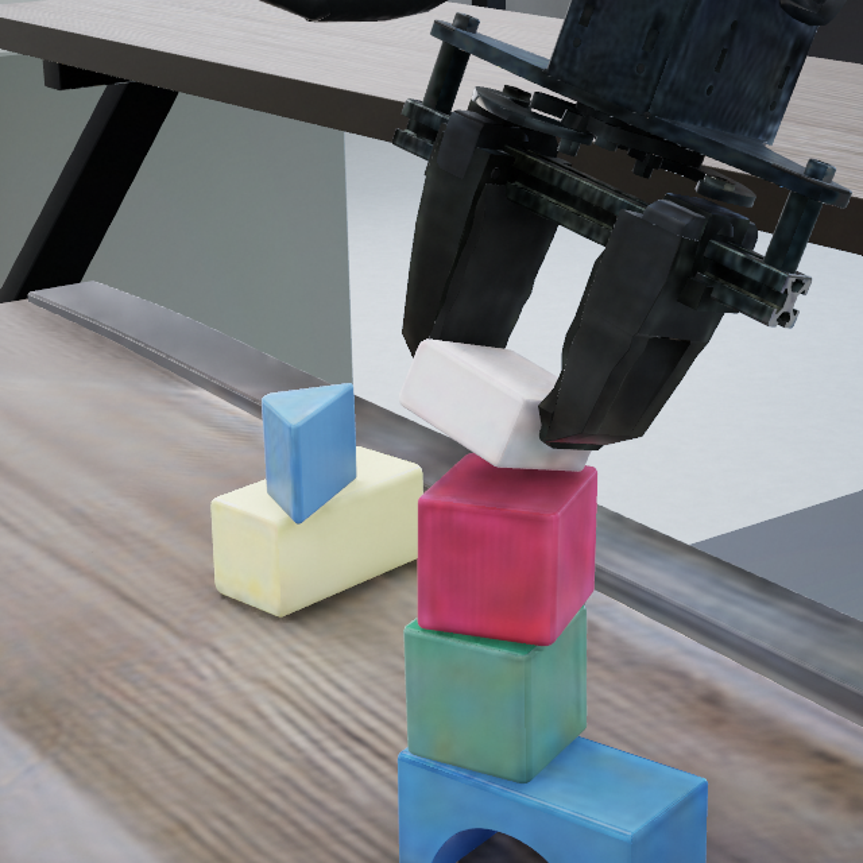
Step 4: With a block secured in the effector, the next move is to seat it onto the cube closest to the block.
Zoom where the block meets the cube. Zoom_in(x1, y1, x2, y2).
zoom_in(290, 300, 660, 670)
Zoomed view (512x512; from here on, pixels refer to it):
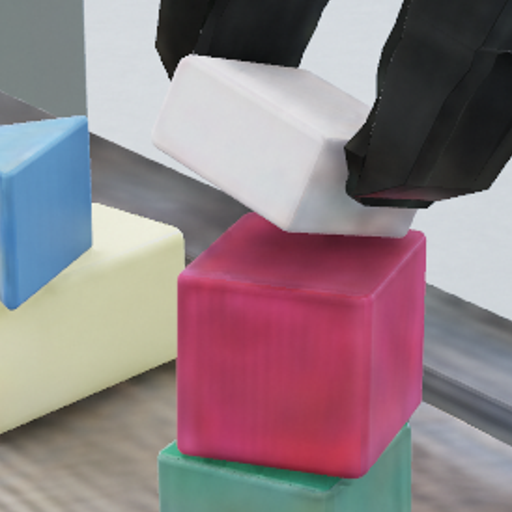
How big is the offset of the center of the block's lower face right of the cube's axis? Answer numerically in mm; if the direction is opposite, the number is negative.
-3.9
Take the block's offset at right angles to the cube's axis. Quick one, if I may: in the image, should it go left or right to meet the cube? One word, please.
right
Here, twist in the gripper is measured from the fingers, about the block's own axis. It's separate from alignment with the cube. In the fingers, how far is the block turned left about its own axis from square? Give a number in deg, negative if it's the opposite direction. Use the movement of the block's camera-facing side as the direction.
1.5
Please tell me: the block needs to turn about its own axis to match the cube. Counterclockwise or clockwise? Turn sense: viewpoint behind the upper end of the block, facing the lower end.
Counterclockwise
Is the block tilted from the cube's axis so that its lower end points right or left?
Left
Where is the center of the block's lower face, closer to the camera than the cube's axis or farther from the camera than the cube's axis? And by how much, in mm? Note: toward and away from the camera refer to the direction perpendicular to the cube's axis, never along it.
2.9 mm farther
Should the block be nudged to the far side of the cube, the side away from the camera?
No
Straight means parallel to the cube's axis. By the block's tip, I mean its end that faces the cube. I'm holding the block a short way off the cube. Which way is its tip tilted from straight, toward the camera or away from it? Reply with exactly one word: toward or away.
toward
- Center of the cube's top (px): [303, 250]
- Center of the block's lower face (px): [276, 192]
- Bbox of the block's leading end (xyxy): [144, 142, 407, 241]
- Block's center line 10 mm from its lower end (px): [301, 131]
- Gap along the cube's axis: 8.2 mm
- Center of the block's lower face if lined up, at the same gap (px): [302, 198]
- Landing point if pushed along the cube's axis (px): [276, 243]
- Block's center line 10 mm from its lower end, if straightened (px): [275, 128]
